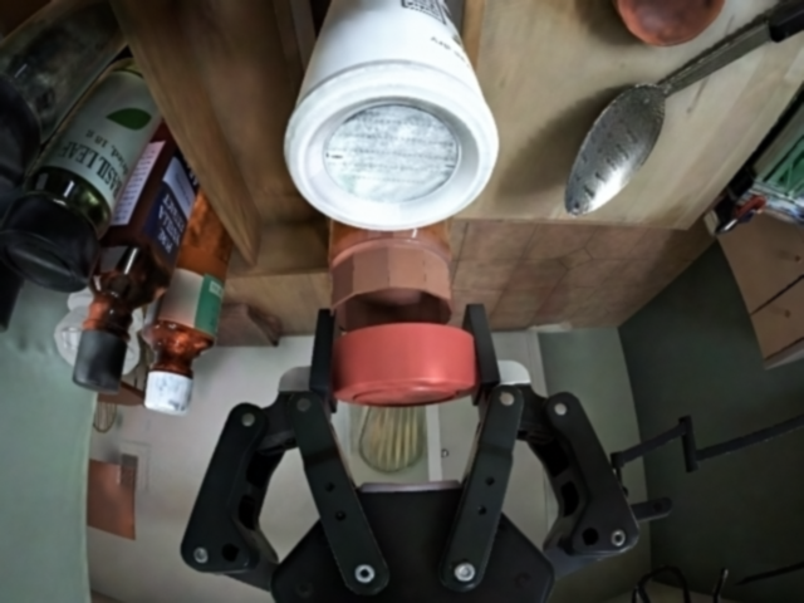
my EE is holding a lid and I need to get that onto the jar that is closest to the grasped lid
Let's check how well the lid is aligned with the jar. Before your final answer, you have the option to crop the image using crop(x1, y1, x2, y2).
crop(270, 210, 520, 460)
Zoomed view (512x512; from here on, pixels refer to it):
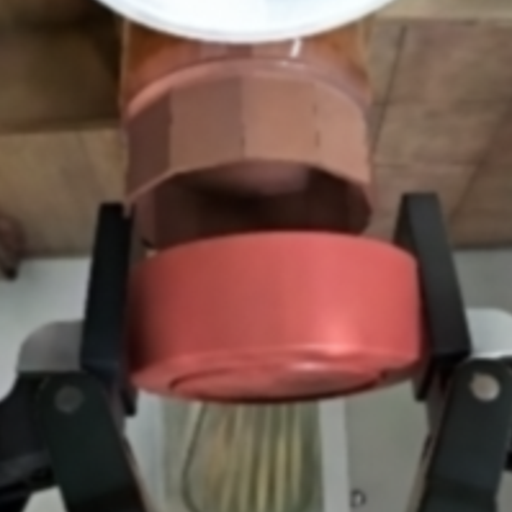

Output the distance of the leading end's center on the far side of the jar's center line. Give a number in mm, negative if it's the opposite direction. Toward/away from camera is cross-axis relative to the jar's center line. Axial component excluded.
4.6

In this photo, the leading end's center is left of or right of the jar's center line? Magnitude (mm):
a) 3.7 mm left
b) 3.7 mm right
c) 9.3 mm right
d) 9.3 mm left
b

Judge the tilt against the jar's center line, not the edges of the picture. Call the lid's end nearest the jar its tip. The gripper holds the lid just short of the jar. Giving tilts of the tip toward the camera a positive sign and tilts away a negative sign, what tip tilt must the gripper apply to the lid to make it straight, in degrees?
-2°

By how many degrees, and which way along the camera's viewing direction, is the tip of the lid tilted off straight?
2° toward the camera

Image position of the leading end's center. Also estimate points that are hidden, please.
(272, 282)

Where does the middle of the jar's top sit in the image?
(249, 219)

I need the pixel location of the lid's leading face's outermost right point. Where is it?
(417, 275)

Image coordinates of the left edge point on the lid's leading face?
(126, 287)

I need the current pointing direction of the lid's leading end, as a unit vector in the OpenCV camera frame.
[-0.04, -0.91, 0.41]

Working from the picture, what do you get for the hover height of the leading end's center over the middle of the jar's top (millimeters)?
11.4

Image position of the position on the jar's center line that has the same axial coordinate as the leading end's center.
(252, 275)

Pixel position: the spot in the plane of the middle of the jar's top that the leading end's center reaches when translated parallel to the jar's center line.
(269, 228)
